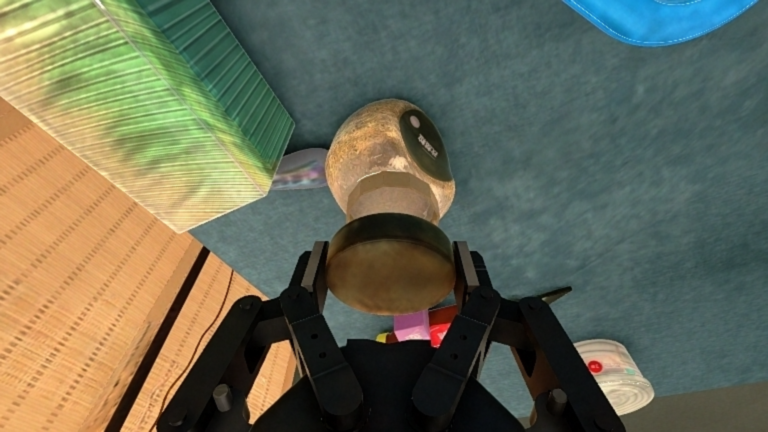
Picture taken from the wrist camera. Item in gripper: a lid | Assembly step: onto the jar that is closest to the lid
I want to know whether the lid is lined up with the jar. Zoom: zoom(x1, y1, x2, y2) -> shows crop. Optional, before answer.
zoom(270, 60, 520, 310)
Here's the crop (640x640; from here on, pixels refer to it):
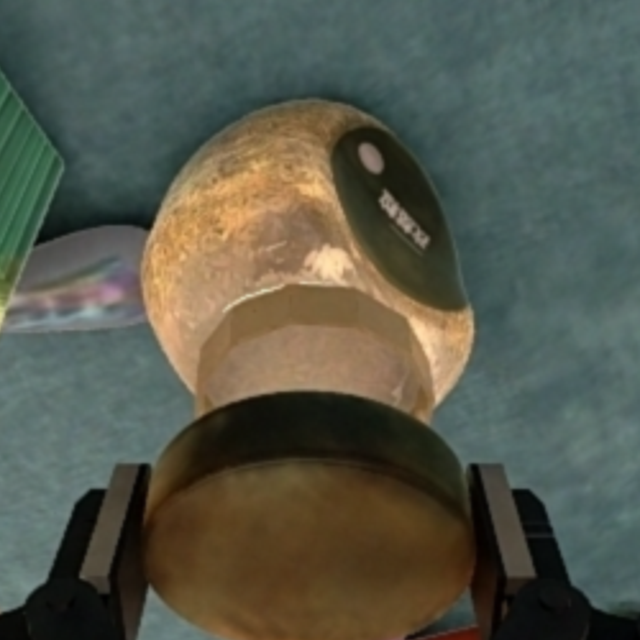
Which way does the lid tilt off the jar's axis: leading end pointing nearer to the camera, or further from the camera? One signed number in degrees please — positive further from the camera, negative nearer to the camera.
-4
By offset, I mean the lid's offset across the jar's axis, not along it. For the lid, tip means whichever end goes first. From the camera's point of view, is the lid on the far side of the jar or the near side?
The near side
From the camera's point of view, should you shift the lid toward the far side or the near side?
The far side
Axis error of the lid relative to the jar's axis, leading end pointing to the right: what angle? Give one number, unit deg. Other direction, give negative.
+1
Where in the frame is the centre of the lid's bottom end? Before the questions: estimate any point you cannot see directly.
[308, 499]
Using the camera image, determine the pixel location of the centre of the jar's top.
[313, 415]
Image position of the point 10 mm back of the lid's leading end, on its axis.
[307, 538]
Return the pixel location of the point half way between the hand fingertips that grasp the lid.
[308, 501]
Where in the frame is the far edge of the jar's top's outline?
[313, 497]
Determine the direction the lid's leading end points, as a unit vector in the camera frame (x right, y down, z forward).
[0.02, -0.71, 0.71]
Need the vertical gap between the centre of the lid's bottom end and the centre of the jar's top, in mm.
36.4
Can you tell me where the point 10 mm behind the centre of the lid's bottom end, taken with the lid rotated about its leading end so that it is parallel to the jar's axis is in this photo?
[308, 536]
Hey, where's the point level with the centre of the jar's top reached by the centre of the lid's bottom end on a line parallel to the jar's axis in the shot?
[308, 385]
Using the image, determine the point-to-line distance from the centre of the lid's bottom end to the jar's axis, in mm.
9.7
